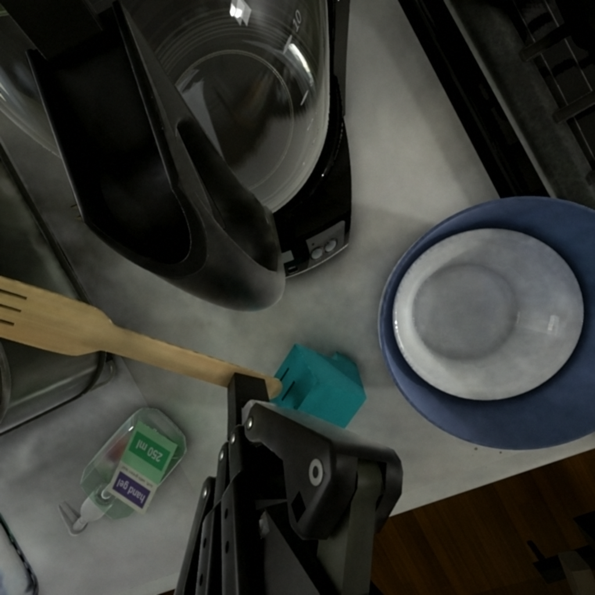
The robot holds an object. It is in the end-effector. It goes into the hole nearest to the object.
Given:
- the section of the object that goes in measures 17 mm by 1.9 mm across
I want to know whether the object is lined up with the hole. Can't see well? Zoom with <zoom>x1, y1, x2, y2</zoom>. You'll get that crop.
<zoom>200, 330, 320, 450</zoom>
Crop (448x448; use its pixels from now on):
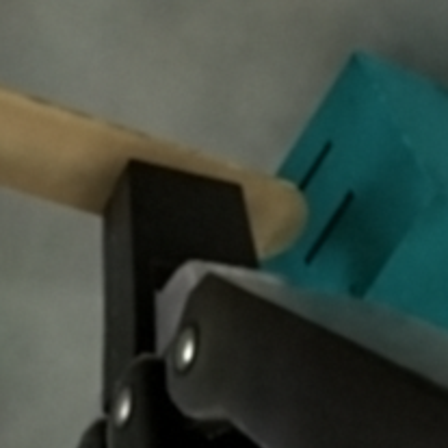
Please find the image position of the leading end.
[300, 231]
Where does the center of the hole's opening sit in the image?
[329, 228]
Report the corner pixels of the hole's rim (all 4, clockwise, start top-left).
[350, 187], [354, 196], [307, 268], [304, 258]
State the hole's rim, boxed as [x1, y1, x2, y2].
[304, 187, 354, 268]
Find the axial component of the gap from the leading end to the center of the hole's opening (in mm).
6
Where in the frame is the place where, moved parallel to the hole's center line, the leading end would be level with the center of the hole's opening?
[325, 238]
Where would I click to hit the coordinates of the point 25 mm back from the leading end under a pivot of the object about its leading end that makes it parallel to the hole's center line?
[185, 197]
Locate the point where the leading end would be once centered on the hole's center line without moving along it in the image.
[304, 220]
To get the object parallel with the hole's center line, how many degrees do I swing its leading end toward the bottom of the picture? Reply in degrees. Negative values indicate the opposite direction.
-1
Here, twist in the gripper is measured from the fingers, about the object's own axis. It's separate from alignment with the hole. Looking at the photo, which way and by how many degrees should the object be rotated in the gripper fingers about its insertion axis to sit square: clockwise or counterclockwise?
clockwise, 9°
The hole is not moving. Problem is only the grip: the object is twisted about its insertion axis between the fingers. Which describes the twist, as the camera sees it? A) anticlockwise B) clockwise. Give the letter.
A
